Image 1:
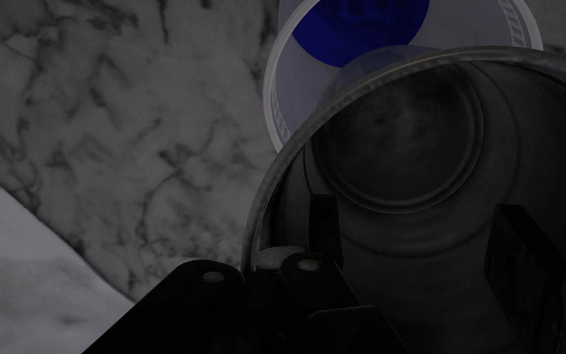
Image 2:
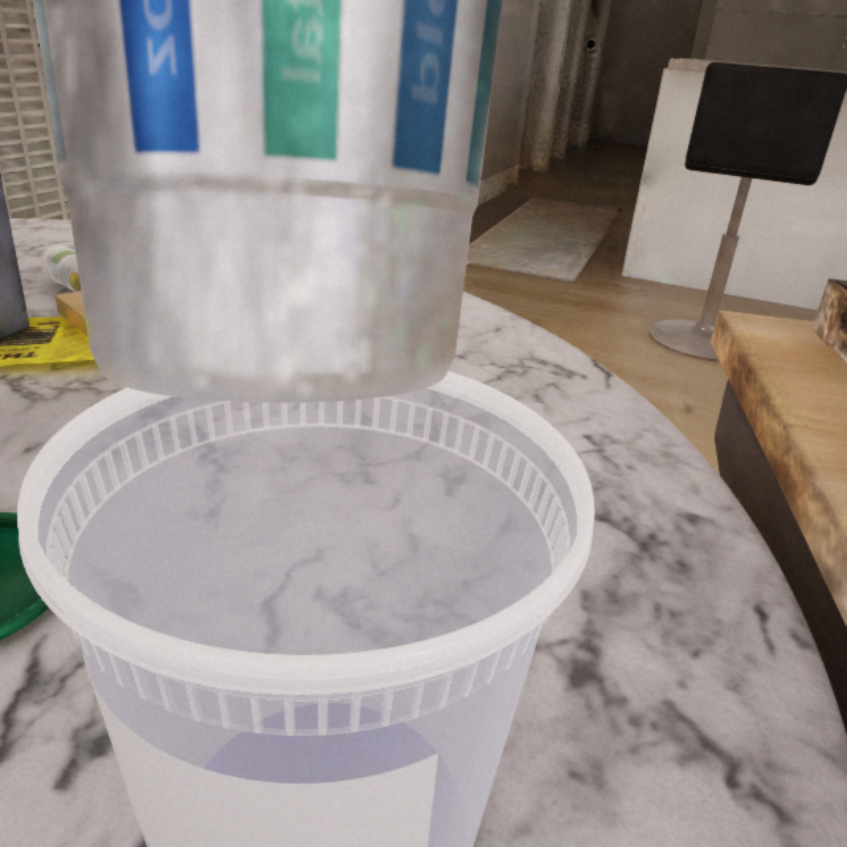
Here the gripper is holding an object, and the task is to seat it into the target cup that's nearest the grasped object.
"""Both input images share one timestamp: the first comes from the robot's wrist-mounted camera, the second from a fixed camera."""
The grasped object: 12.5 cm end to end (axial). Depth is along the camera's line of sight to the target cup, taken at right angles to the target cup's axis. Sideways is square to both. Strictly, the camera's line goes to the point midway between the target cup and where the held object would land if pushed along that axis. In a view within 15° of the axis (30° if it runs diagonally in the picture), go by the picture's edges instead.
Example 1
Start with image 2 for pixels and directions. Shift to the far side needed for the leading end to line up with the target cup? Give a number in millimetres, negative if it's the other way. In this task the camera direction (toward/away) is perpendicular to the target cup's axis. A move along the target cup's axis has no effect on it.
1

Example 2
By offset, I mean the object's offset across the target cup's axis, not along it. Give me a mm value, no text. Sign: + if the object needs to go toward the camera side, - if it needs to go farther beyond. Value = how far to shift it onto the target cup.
-1

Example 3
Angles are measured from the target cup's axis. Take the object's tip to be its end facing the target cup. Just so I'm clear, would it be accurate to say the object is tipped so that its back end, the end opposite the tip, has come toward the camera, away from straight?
No

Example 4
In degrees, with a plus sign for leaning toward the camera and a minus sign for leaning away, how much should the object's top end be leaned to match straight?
+15°

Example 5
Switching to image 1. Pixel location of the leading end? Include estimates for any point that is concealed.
x=398, y=132

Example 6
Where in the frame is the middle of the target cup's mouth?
x=404, y=98

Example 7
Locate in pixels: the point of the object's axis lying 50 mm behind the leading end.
x=418, y=174

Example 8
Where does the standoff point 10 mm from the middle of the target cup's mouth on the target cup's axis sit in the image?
x=410, y=109

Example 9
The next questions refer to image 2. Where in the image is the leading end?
x=282, y=374

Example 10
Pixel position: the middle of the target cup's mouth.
x=322, y=459

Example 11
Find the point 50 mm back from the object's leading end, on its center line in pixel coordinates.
x=279, y=101

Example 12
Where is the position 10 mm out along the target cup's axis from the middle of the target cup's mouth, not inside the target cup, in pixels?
x=322, y=417

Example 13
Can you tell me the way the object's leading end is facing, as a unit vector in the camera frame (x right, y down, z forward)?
[-0.03, 0.97, 0.23]

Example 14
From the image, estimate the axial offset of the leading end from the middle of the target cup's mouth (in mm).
20 mm

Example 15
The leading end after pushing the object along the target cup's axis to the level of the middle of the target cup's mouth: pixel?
x=284, y=462

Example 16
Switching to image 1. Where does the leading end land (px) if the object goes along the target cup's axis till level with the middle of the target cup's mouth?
x=387, y=108

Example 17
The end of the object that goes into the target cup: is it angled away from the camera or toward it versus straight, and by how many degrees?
Away from the camera, 15°

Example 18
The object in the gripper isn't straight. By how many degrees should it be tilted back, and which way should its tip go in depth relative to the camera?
15°, tip toward the camera
